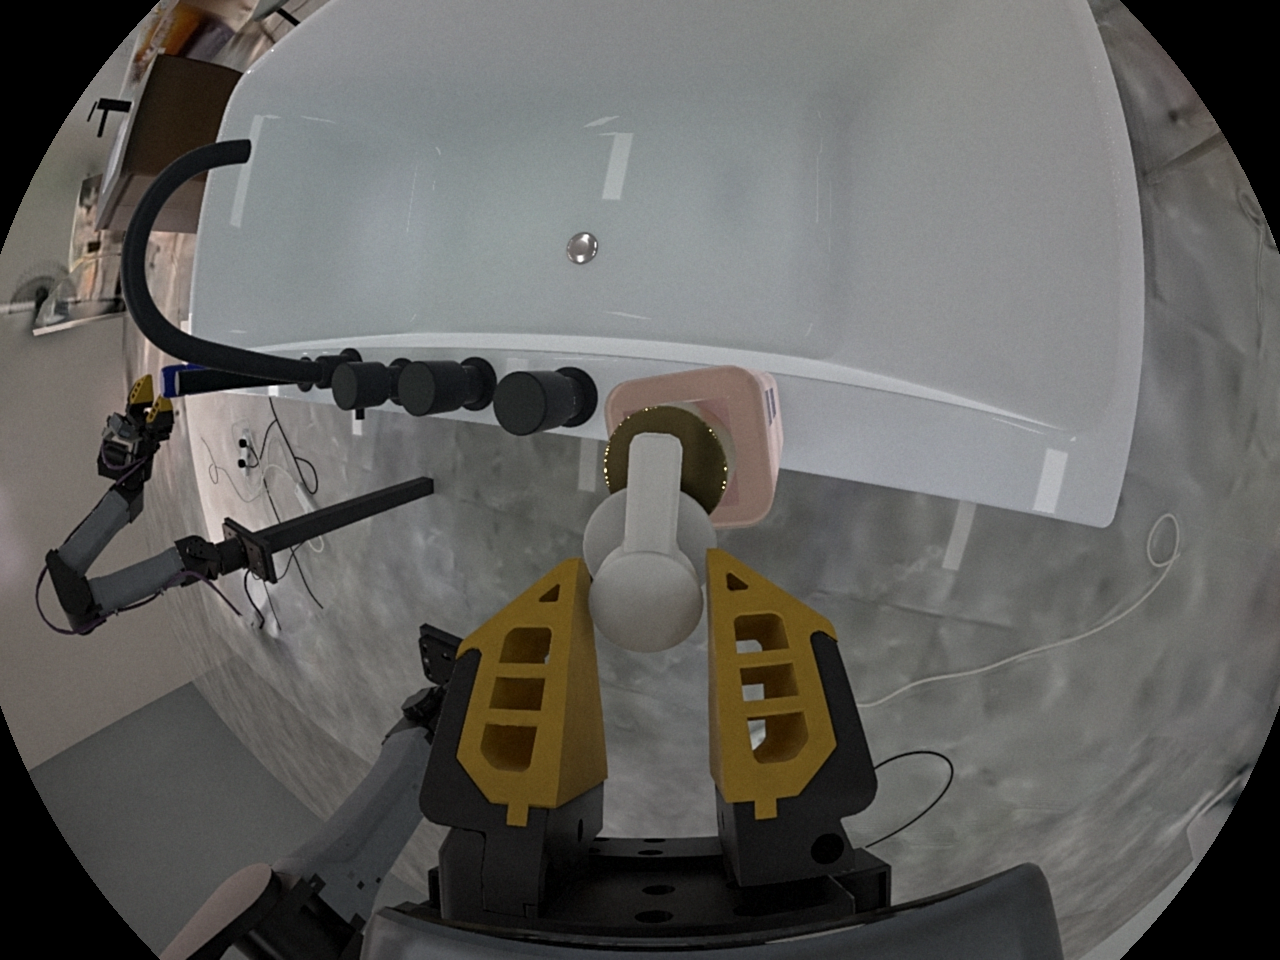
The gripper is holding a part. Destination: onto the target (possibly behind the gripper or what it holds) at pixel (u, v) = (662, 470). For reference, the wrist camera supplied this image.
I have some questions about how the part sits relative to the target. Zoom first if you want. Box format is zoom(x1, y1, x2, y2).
zoom(510, 390, 870, 750)
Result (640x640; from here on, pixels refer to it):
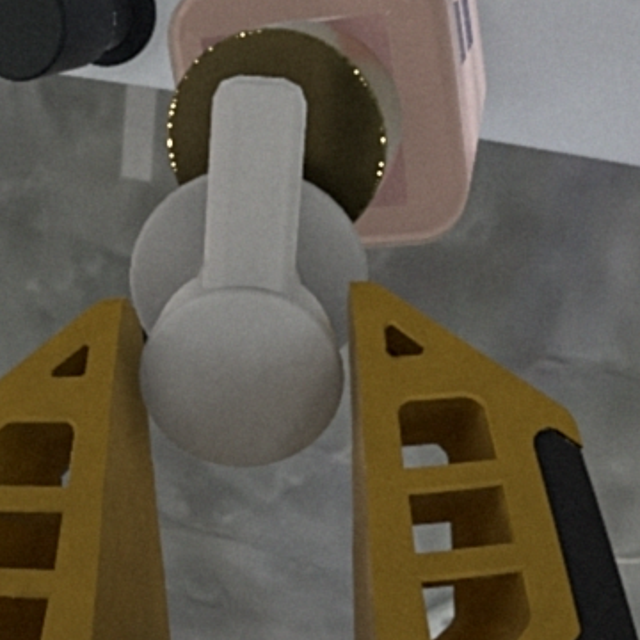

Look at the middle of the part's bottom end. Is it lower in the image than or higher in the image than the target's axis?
Lower

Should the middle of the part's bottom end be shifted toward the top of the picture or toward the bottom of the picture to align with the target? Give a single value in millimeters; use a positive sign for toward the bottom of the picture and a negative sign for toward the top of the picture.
-23.4

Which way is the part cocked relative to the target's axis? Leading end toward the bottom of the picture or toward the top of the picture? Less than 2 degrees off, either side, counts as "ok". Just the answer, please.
ok

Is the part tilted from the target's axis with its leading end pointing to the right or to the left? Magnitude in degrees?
Left, 16 degrees

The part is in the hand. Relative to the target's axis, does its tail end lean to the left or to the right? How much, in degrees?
Right, 16 degrees

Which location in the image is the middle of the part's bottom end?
(248, 281)

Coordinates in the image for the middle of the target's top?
(271, 143)

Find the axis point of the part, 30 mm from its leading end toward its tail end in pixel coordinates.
(243, 358)

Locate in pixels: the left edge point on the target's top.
(163, 135)

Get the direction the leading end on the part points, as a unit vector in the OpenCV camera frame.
[0.05, -0.23, 0.97]

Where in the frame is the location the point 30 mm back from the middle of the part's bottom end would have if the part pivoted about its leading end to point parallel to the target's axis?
(186, 353)

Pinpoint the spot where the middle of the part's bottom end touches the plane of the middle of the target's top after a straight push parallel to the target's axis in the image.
(261, 266)
